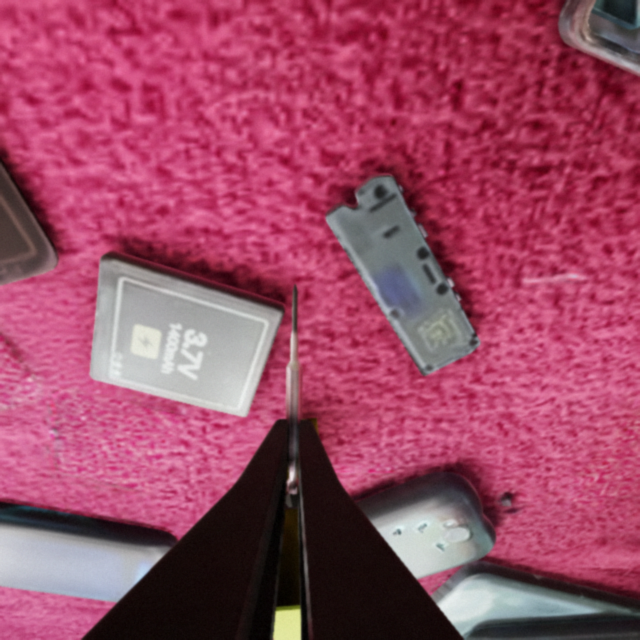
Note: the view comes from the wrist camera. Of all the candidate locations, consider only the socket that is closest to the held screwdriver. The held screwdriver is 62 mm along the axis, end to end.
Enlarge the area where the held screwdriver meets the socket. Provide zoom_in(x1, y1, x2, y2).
zoom_in(240, 380, 370, 510)
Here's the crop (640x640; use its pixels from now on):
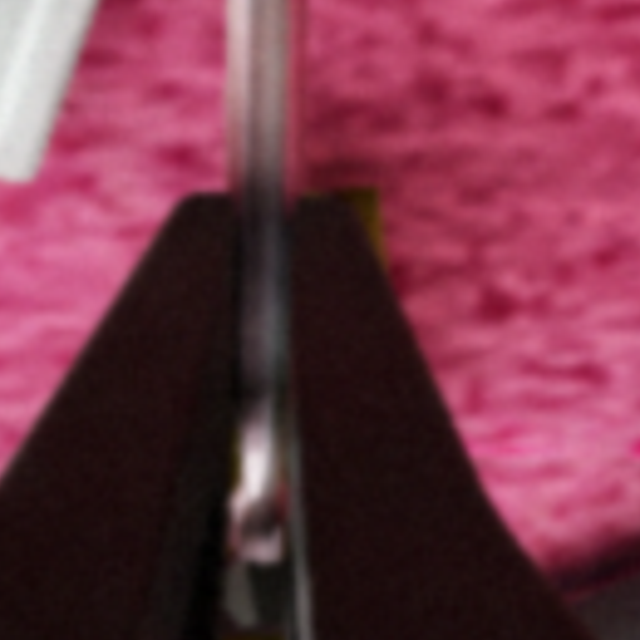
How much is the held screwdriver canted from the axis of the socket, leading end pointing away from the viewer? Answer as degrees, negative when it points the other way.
-13
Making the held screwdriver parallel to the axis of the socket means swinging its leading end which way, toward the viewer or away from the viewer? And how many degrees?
13 deg away
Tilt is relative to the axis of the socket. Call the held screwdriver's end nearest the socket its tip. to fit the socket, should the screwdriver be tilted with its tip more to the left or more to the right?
right
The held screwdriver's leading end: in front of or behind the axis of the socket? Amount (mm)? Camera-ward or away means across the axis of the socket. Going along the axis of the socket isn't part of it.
0.4 mm behind
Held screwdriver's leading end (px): (262,545)
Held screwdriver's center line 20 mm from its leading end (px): (263,250)
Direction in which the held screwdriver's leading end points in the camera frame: [-0.02, 0.97, 0.24]
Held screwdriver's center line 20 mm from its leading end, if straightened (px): (216,312)
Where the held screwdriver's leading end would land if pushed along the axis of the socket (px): (269,579)
